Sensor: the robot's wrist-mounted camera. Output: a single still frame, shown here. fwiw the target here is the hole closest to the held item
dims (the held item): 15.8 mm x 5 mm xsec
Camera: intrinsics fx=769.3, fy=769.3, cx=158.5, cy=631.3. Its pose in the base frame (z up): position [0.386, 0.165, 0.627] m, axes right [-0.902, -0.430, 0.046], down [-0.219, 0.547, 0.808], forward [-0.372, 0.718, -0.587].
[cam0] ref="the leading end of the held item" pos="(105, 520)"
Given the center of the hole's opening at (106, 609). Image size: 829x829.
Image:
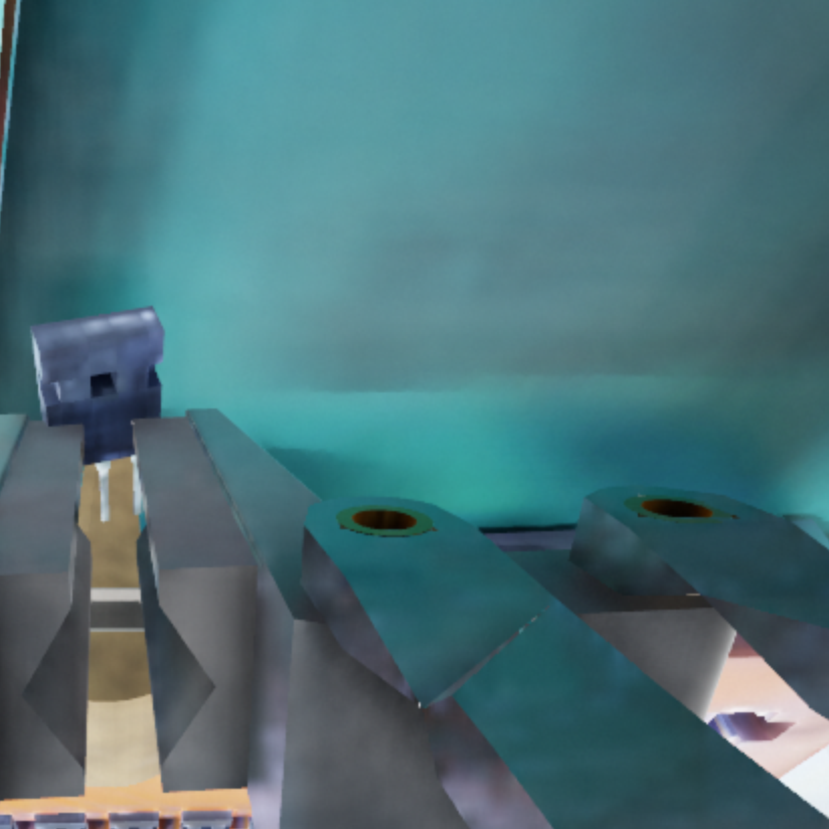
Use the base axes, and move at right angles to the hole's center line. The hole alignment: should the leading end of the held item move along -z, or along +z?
+z
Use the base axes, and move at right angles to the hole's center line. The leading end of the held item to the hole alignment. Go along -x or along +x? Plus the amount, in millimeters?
0 mm
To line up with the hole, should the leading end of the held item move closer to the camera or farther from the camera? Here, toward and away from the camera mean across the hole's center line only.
Closer
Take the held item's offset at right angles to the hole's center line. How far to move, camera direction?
1 mm toward the camera.
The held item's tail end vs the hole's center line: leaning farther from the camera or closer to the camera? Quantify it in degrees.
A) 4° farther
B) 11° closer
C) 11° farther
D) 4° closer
D
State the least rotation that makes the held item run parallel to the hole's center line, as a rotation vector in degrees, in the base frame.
[4, 2, 0]
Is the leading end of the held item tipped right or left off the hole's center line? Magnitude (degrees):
0°
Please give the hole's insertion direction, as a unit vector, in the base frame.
[-0.40, 0.92, 0.00]
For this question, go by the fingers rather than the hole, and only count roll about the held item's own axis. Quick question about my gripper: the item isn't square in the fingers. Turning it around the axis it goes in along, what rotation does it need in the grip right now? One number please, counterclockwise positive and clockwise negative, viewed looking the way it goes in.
-13°
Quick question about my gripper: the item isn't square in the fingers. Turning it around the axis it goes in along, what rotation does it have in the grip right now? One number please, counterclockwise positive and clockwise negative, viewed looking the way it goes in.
13°
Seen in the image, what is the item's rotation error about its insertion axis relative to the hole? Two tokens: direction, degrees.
anticlockwise 16
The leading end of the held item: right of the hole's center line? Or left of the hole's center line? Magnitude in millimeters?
0 mm
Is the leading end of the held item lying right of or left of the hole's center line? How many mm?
0 mm
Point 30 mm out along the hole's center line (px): (102, 491)
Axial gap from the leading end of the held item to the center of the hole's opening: 23 mm
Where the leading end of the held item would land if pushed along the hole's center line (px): (108, 605)
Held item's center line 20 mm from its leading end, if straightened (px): (102, 421)
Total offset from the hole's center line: 1 mm
